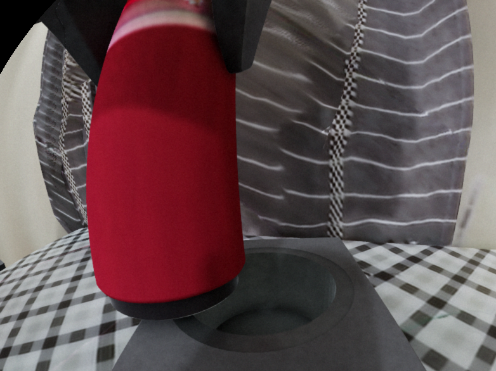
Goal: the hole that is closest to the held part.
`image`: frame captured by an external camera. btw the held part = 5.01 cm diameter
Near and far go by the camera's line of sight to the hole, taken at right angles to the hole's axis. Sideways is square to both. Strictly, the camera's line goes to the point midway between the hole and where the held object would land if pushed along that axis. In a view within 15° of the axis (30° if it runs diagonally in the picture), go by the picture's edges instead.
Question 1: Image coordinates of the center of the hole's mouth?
(259, 283)
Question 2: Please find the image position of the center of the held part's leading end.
(173, 285)
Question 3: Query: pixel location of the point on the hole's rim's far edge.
(245, 254)
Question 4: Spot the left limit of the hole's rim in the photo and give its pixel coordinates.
(185, 296)
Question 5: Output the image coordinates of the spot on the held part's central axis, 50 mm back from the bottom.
(162, 128)
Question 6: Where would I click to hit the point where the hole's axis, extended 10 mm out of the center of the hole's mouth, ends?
(257, 256)
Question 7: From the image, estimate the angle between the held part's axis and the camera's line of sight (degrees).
67 deg
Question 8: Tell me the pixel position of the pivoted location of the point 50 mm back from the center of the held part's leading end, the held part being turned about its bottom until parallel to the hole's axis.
(150, 127)
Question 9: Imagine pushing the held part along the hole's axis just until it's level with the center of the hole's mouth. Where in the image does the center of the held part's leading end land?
(175, 293)
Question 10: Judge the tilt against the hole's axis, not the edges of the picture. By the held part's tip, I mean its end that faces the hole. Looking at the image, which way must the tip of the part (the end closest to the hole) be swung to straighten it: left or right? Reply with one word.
right
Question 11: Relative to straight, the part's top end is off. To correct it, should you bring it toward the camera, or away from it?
toward
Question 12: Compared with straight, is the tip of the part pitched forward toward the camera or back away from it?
The tip is pitched forward toward the camera.
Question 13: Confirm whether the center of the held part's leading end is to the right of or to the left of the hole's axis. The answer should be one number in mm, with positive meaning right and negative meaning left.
-29
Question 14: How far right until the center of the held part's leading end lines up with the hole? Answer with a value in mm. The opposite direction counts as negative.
+29
